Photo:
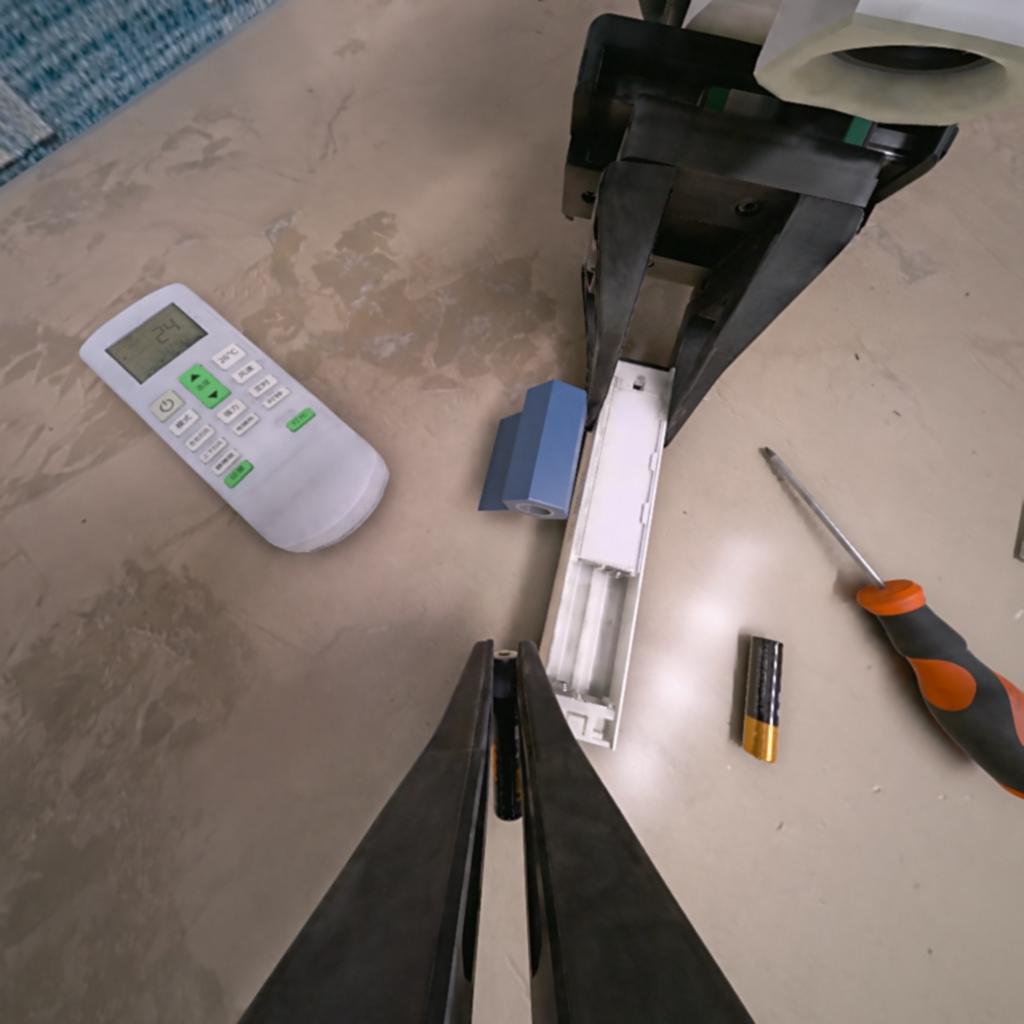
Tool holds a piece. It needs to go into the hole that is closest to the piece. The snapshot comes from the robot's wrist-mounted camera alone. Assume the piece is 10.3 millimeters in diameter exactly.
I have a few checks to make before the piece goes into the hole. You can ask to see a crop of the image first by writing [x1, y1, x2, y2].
[240, 420, 660, 840]
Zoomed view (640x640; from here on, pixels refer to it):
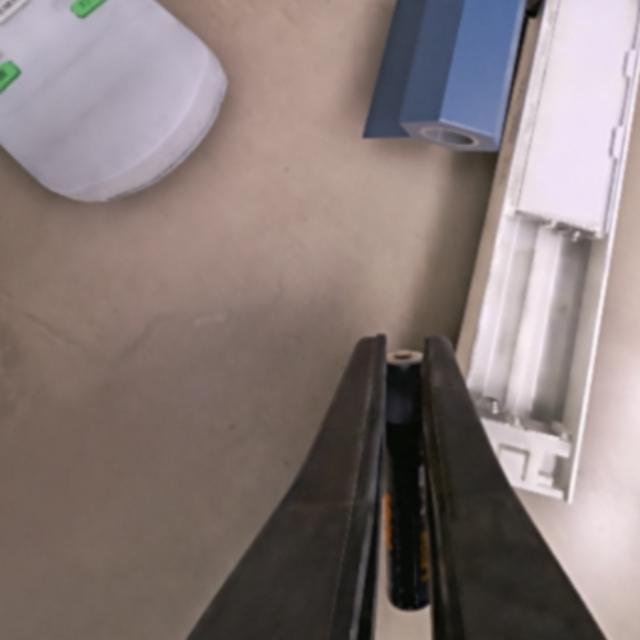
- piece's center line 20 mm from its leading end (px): (406, 456)
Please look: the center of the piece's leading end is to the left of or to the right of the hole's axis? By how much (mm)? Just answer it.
0.3 mm left
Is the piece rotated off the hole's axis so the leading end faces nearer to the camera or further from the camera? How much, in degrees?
2° nearer
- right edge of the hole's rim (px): (474, 142)
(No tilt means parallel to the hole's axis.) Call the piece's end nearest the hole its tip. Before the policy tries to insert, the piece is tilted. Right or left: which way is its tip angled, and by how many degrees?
Left, 15 degrees
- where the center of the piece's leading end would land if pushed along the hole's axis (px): (449, 132)
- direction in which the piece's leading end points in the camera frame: [-0.04, -0.98, 0.20]
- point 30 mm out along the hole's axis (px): (423, 259)
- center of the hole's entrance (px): (449, 137)
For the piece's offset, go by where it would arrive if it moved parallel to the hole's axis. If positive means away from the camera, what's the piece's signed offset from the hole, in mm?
-4.9 mm
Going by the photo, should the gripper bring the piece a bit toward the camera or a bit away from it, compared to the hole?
A bit away from the camera, 4.9 mm.
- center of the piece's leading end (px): (403, 352)
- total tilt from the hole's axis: 15°
